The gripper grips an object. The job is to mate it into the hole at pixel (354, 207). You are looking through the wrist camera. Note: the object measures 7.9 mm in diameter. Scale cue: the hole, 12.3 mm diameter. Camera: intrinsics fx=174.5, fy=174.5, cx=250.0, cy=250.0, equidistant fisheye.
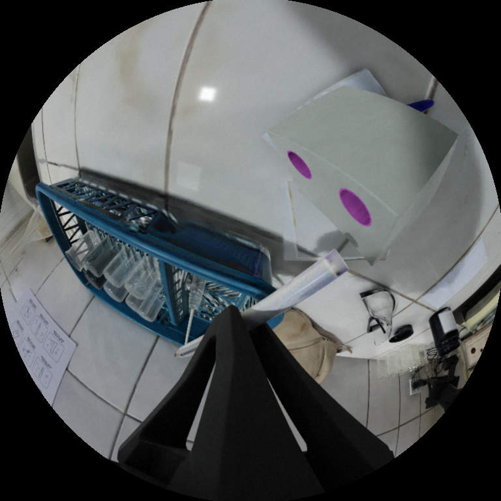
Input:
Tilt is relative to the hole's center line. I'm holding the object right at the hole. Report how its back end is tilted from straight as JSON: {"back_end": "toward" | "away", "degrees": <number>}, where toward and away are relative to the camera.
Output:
{"back_end": "away", "degrees": 14.7}

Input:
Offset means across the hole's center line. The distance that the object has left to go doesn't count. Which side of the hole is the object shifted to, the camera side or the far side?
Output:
The far side, 4.8 mm.

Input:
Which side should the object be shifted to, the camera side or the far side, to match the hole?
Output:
The camera side, 4.8 mm.

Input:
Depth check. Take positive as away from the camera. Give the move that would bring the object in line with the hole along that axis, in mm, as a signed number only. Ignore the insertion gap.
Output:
-4.8

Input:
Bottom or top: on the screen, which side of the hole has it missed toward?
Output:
bottom
